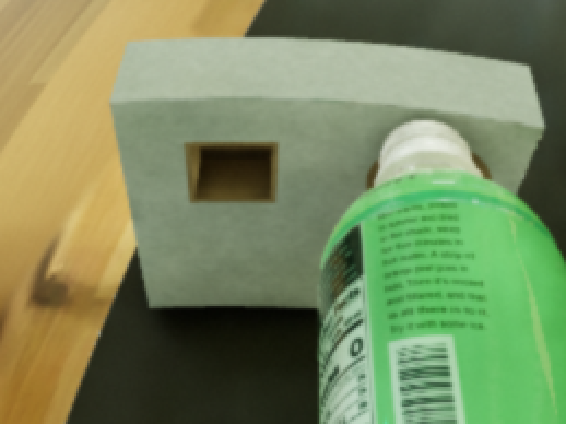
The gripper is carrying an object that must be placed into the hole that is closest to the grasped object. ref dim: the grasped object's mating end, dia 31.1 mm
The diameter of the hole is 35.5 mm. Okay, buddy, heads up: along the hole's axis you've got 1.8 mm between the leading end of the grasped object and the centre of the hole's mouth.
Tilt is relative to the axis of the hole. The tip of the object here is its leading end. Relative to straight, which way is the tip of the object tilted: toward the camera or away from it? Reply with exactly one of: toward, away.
away
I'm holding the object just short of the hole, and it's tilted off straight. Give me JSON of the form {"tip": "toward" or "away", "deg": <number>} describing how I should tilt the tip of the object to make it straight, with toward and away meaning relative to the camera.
{"tip": "toward", "deg": 5.1}
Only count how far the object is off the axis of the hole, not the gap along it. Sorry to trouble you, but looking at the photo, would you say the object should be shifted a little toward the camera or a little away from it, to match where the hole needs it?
away
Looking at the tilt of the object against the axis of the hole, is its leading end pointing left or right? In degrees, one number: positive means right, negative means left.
-1.2
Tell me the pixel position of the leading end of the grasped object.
(423, 150)
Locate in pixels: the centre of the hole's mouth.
(429, 184)
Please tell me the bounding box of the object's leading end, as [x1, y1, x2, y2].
[382, 119, 464, 179]
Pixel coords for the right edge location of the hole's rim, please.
(483, 182)
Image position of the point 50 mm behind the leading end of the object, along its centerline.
(437, 253)
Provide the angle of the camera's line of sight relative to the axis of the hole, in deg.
43.9°
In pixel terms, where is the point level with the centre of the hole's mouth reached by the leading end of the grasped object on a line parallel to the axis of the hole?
(423, 146)
